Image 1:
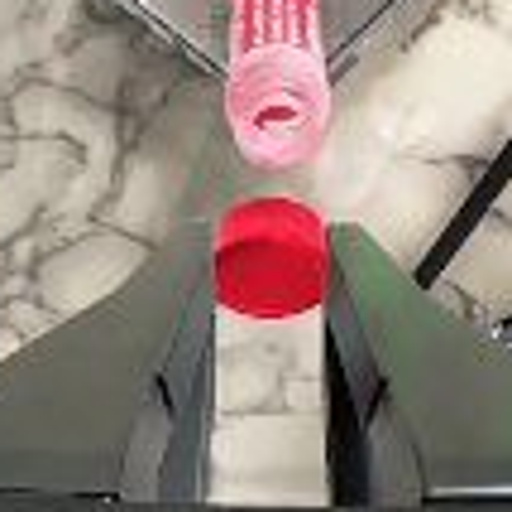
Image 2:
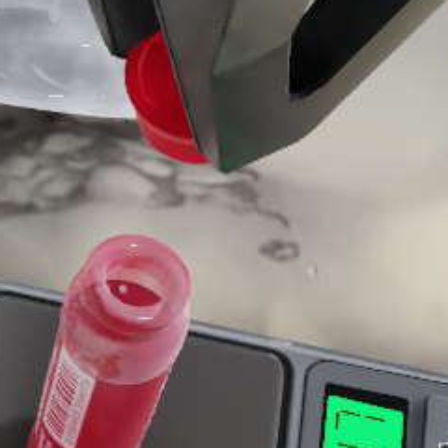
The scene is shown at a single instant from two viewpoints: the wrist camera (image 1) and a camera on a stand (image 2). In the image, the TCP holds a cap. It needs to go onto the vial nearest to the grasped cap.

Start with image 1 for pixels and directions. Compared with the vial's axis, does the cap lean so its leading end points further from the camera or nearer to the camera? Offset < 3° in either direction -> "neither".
Nearer

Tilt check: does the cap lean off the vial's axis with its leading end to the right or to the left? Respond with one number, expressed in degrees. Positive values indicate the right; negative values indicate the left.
0

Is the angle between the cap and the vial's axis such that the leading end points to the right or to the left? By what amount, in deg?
0°

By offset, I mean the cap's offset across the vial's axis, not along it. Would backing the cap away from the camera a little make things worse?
No

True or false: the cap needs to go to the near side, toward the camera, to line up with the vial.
False

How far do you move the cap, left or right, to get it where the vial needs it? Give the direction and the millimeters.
1.6 mm right
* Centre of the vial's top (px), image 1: (278, 131)
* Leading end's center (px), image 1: (269, 232)
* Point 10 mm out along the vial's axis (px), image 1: (278, 161)
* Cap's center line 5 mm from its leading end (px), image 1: (269, 259)
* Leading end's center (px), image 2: (200, 109)
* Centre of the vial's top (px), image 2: (137, 276)
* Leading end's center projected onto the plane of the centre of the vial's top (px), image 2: (150, 259)
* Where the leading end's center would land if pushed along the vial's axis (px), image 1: (268, 113)
